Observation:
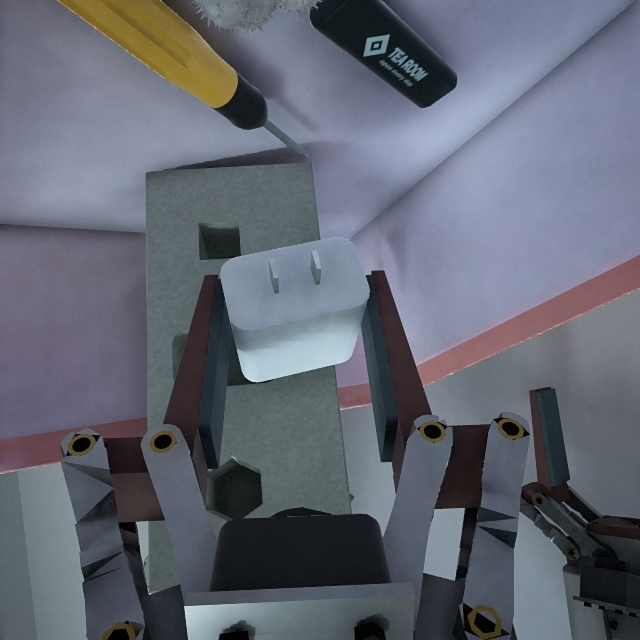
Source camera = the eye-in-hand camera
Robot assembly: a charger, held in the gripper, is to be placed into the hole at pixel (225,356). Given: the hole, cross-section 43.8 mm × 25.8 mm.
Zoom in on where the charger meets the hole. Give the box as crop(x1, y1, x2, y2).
crop(160, 180, 530, 550)
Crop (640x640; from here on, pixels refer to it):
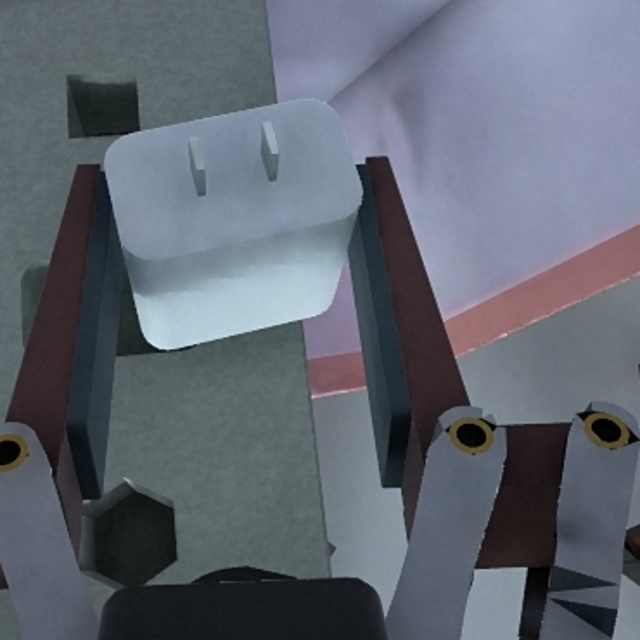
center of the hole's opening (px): (113, 304)
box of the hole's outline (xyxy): [20, 246, 208, 365]
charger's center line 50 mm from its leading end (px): (233, 176)
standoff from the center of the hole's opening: 22.8 mm
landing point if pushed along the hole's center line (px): (230, 308)

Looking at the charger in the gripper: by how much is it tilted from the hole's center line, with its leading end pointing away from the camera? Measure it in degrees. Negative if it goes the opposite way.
-5

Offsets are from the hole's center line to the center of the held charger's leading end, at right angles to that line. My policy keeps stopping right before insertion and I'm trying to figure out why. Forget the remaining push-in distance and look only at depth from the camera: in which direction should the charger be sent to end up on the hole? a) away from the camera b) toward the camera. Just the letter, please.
a

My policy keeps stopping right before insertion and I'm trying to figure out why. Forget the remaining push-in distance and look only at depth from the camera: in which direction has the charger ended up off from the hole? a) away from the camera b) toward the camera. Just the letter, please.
b

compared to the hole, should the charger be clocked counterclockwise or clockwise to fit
clockwise

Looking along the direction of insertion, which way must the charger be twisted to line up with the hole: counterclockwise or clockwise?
clockwise

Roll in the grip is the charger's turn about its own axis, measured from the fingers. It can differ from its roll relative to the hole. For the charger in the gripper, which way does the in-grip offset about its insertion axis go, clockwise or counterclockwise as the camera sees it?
counterclockwise

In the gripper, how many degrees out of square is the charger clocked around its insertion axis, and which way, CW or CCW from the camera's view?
12° CCW
